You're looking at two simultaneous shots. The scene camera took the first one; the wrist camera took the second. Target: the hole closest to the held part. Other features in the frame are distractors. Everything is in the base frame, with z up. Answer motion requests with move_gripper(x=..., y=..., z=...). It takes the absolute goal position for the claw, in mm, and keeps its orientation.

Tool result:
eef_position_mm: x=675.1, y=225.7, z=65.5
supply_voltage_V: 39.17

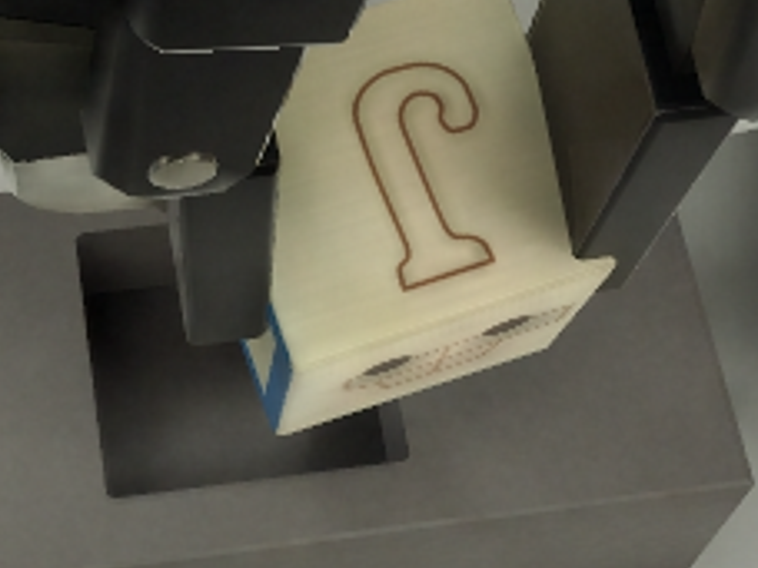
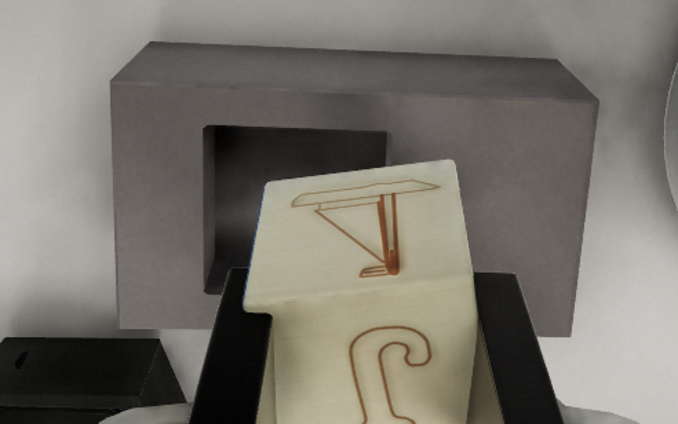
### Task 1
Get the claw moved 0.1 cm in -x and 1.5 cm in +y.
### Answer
move_gripper(x=674.1, y=240.7, z=65.5)

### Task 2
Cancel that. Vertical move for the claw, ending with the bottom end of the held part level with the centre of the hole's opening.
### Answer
move_gripper(x=675.1, y=225.7, z=51.4)
